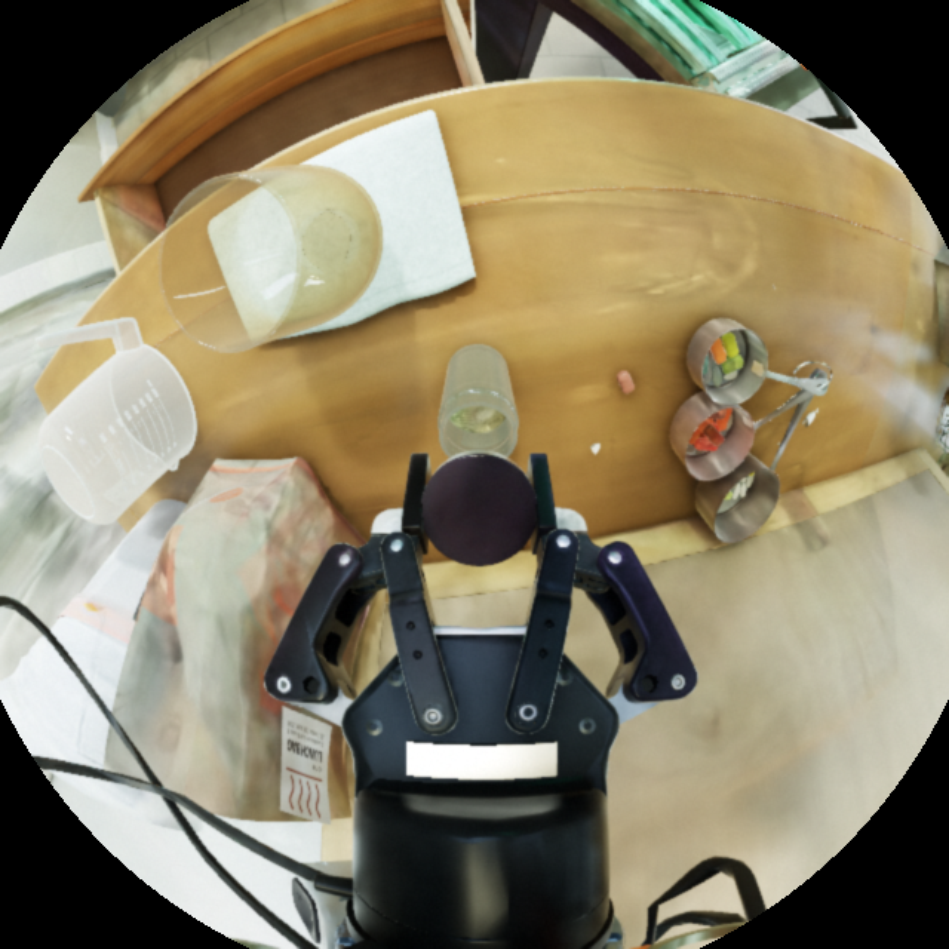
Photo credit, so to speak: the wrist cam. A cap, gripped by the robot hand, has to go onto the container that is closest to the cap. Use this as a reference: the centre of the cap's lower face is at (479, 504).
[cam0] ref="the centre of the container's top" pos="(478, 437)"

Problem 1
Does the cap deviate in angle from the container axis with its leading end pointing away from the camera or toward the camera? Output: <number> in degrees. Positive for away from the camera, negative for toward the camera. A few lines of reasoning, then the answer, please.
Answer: Leading end at (479, 504)
10 mm back along its center line: (479, 511)
If it were straight, that would be at (479, 522)
The difference has a component of 8.6 px toward the camera
At about 1.88 px/mm, that's 8.6 / 1.88 = 4.6 mm
Its rear end leans asin(4.6 / 10) = 27° that way, so its leading end points away from the camera
Final answer: 27
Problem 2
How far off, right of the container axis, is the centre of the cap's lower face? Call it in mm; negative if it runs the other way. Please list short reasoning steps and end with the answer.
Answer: Leading end at (479, 504), container at (478, 437)
Gap along the axis ≈ 42.6 mm
Pushed straight on, it lands at (478, 445)
Its miss has a component of 0.2 px right
Scale that way ≈ 2.04 px/mm
Offset = 0.2 / 2.04 = 0.1 mm
Final answer: 0.1
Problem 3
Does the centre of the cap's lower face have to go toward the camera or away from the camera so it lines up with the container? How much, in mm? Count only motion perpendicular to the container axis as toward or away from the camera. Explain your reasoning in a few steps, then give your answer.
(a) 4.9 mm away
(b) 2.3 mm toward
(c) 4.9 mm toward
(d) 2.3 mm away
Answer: Leading end at (479, 504), container at (478, 437)
Gap along the axis ≈ 42.6 mm
Pushed straight on, it lands at (478, 445)
Its miss has a component of 8.5 px away from the camera
Scale that way ≈ 1.72 px/mm
Offset = 8.5 / 1.72 = 4.9 mm
Final answer: c
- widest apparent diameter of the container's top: 79 px
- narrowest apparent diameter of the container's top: 66 px
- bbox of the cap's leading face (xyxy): [424, 449, 533, 554]
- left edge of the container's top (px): (438, 437)
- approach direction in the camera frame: [0.00, -0.61, 0.79]
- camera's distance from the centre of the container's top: 17.6 cm
